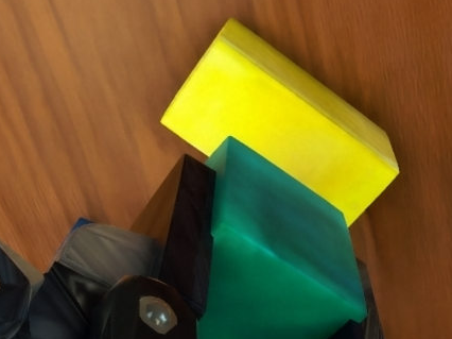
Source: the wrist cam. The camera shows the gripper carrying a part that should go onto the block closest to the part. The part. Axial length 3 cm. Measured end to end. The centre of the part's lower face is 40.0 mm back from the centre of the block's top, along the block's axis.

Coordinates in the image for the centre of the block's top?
(280, 147)
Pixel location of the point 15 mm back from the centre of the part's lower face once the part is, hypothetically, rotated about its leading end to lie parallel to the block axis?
(238, 262)
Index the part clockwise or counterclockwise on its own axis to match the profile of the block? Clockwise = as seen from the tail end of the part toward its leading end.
Counterclockwise
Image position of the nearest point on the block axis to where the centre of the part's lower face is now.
(276, 223)
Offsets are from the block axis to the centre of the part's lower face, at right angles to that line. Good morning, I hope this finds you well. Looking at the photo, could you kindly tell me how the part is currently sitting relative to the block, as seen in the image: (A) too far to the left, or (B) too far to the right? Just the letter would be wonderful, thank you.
A
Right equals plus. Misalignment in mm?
-6.6 mm
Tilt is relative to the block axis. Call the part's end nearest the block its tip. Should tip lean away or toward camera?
away
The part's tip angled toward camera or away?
toward
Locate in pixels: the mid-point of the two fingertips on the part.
(247, 242)
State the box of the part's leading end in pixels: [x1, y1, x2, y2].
[146, 131, 345, 297]
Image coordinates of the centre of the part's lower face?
(244, 221)
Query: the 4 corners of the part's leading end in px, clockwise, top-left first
(229, 131), (345, 212), (257, 297), (146, 230)
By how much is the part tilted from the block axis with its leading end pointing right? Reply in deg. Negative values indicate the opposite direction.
-4
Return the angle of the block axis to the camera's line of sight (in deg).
23°
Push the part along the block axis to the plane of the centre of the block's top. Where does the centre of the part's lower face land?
(255, 146)
